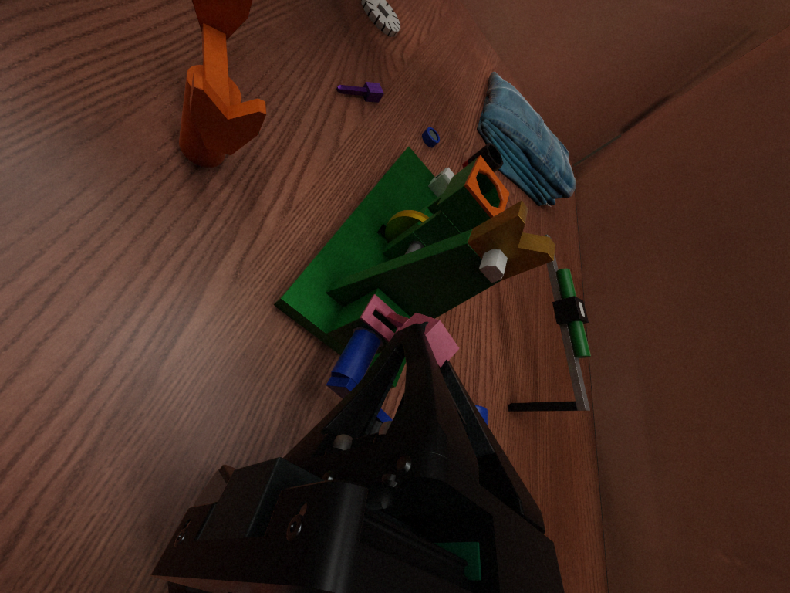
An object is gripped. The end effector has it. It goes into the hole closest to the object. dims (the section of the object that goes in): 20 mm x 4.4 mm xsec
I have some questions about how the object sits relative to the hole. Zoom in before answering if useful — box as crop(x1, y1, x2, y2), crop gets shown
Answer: crop(350, 260, 470, 380)
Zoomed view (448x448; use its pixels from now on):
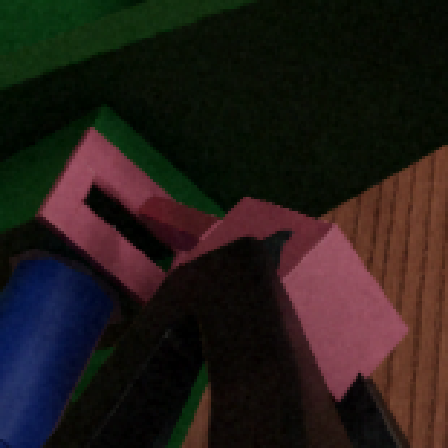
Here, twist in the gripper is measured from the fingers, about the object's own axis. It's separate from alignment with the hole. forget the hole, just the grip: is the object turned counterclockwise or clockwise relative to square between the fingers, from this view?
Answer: clockwise
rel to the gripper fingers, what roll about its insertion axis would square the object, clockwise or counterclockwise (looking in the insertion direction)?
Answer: counterclockwise
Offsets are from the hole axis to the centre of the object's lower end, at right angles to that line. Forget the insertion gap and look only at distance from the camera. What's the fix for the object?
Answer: Move it away from the camera.
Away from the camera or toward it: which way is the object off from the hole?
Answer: toward
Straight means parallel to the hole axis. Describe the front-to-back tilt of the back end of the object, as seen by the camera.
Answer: Leaning toward the camera
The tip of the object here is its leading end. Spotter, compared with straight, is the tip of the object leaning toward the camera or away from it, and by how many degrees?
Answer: Away from the camera, 18°
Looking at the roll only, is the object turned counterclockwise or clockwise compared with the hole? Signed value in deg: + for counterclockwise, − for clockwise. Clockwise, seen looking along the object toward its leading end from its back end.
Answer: -7
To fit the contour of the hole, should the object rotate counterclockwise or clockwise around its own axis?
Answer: Counterclockwise
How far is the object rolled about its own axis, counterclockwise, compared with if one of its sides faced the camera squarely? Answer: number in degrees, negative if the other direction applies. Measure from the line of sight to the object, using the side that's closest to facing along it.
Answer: -25
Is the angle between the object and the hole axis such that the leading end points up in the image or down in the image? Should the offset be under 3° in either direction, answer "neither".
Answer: Up
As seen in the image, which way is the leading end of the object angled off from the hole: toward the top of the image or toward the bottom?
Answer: top
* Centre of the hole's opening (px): [135, 227]
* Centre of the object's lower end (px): [173, 244]
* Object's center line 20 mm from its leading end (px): [237, 272]
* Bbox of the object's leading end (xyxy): [132, 194, 213, 293]
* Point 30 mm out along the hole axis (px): [252, 181]
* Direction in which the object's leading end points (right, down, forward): [-0.46, -0.12, 0.88]
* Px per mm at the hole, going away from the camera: 4.5
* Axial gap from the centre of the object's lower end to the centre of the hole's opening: 11 mm
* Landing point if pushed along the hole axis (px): [135, 258]
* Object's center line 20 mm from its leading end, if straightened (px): [255, 214]
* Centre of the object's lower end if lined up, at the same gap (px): [173, 212]
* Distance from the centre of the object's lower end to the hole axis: 5 mm
